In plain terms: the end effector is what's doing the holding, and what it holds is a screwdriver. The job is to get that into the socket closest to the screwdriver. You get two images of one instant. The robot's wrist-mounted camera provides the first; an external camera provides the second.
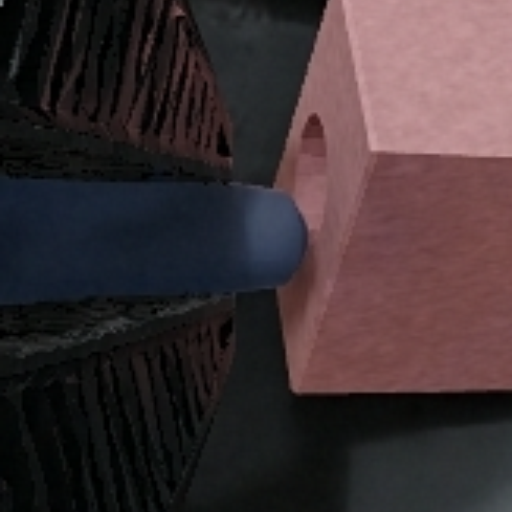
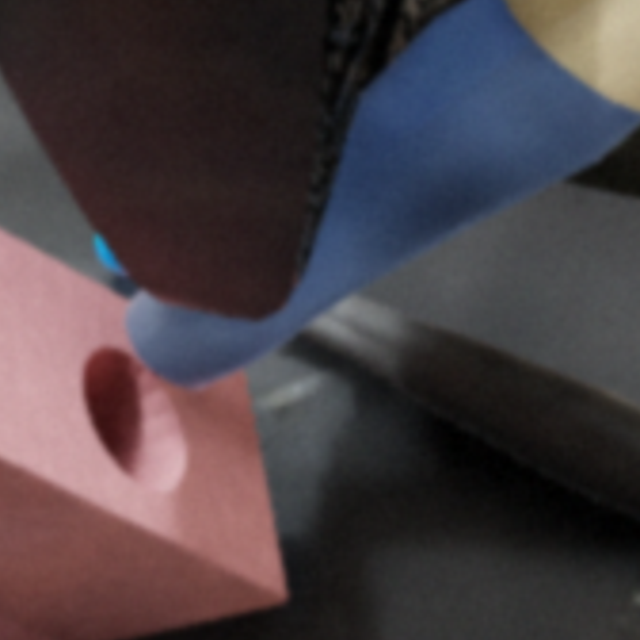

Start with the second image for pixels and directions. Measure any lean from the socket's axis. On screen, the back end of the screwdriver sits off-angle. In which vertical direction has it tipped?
Up
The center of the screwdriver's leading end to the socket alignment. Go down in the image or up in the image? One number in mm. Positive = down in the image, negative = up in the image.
+4
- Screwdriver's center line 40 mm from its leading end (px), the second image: [527, 78]
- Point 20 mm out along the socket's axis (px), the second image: [344, 342]
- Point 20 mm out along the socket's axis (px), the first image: [90, 171]
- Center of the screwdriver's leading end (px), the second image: [152, 355]
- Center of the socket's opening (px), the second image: [134, 417]
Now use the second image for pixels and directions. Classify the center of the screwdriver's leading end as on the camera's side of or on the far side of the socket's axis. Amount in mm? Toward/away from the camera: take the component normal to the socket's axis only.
Far side, 5 mm
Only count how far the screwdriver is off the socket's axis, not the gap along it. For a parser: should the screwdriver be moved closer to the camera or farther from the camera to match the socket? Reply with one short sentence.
It should be moved closer to the camera.
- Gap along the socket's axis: 2 mm
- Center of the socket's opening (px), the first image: [311, 179]
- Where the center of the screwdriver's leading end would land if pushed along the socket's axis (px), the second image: [138, 360]
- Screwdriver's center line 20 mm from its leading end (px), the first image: [86, 237]
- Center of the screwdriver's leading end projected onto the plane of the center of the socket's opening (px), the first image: [316, 238]
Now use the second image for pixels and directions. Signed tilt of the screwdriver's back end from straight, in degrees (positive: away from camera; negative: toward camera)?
-3°
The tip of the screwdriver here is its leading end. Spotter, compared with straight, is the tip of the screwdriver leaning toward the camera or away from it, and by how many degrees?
Away from the camera, 3°
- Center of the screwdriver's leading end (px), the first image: [299, 238]
